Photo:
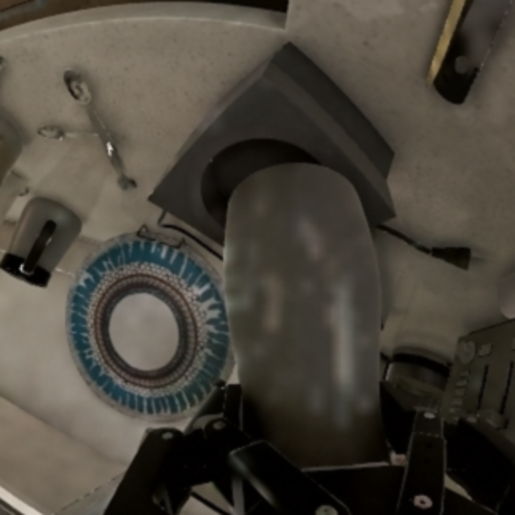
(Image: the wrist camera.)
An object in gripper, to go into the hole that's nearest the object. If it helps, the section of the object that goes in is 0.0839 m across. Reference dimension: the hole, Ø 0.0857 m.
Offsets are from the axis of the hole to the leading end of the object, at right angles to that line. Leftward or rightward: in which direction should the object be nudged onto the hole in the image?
Leftward
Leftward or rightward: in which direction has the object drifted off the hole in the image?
Rightward
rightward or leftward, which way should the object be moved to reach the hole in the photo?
leftward
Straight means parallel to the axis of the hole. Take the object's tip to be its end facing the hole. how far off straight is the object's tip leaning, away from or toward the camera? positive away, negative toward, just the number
-13.5°
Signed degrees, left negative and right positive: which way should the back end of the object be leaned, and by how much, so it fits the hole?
-9.4°
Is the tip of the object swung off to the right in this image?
No.
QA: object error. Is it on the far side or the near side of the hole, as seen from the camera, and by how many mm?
Near side, 2.9 mm
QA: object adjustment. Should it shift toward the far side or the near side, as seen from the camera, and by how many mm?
Far side, 2.9 mm
